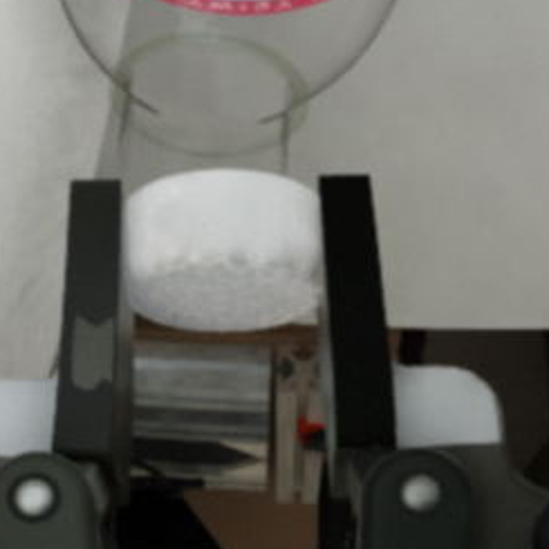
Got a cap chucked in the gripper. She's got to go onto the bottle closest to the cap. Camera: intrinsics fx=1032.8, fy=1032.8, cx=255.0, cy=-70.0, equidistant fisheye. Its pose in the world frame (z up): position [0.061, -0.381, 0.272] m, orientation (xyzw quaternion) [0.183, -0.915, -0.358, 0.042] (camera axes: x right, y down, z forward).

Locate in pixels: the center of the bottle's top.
(201, 162)
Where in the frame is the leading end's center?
(224, 218)
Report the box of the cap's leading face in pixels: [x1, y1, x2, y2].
[118, 167, 329, 261]
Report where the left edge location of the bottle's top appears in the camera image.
(116, 152)
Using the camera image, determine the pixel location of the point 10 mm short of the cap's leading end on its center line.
(225, 286)
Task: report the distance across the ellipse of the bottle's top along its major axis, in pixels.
169
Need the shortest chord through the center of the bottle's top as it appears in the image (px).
95
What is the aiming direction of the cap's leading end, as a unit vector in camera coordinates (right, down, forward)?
[-0.03, -0.74, 0.68]
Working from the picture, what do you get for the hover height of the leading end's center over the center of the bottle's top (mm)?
4.4
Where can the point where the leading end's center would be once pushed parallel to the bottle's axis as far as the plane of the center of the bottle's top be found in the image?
(226, 191)
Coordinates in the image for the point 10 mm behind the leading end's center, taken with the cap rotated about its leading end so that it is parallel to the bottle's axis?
(218, 283)
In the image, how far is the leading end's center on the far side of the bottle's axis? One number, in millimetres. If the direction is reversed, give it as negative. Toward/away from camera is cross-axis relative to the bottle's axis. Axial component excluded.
+6.6
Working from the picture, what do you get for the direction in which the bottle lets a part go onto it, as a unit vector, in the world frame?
[0.00, 0.00, -1.00]
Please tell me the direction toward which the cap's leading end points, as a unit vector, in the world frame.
[0.11, -0.06, -0.99]
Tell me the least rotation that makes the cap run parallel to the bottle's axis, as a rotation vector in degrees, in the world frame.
[3, 6, 0]
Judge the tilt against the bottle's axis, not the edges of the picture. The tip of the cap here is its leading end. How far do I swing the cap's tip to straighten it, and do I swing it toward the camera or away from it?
5°, away from the camera
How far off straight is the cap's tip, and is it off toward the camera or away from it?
5°, toward the camera
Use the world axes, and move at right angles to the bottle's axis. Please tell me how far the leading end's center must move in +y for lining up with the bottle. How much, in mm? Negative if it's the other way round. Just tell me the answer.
-5.3
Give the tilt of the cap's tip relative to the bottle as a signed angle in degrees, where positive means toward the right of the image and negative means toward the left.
-5°
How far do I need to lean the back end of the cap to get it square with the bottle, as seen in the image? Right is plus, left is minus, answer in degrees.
-5°
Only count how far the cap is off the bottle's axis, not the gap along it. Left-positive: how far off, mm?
-3.7 mm
